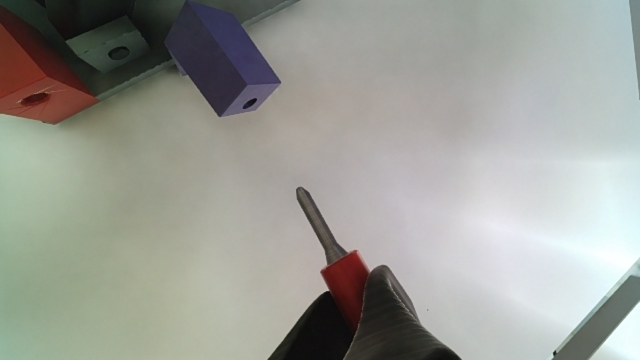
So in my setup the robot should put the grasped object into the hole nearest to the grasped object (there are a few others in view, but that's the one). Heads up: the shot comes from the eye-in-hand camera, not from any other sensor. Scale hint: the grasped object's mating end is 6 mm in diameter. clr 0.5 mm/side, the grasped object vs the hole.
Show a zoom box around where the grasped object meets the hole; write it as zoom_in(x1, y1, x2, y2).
zoom_in(150, 70, 350, 270)
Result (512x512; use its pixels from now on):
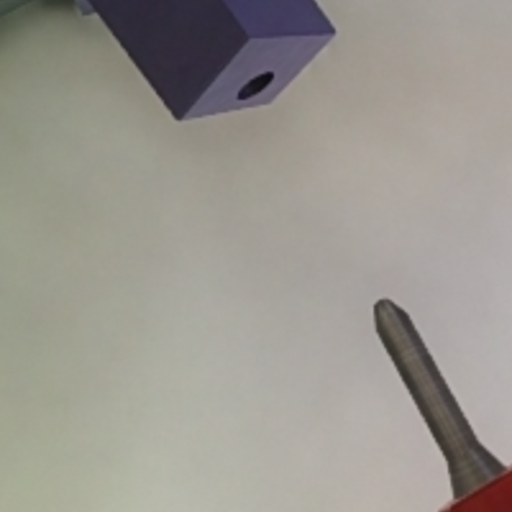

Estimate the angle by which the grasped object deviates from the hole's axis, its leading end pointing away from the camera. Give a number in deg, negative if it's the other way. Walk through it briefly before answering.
If it were straight, the grasped object would be seen about 93° from end-on
It's seen about 76° from end-on
Its tail end leans 93 - 76 = 17° closer to the camera, so its leading end points farther from the camera
Answer: +17

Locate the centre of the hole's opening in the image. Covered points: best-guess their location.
(255, 86)

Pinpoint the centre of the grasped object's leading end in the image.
(380, 301)

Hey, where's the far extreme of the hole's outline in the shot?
(259, 92)

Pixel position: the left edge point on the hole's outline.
(237, 98)

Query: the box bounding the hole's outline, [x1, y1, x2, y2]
[236, 72, 274, 100]

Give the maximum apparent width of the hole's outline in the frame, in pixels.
44 px

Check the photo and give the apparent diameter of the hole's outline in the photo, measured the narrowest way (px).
15 px

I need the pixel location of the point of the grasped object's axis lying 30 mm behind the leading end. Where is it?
(471, 466)

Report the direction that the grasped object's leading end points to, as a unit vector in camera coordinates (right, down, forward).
[-0.49, -0.84, 0.23]

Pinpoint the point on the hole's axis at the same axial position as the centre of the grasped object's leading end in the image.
(400, 286)
